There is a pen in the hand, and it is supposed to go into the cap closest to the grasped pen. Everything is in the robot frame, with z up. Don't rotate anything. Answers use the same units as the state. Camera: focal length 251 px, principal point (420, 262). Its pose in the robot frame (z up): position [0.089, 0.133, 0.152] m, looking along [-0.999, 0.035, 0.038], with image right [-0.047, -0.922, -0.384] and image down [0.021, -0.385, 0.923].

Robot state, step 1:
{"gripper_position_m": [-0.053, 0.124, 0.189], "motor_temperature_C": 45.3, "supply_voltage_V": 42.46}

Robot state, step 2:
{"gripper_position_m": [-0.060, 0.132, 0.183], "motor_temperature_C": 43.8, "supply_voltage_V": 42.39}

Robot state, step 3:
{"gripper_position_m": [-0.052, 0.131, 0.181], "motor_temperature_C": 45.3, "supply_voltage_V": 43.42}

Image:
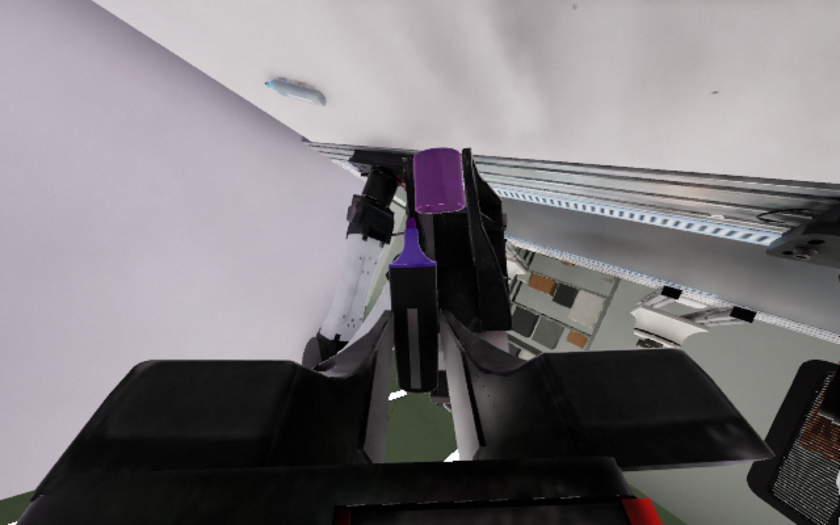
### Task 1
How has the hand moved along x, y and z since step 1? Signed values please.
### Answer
[0.001, 0.007, -0.008]

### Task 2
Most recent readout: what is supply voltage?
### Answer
43.42 V

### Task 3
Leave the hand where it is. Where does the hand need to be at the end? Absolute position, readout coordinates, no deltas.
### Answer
[-0.052, 0.131, 0.181]
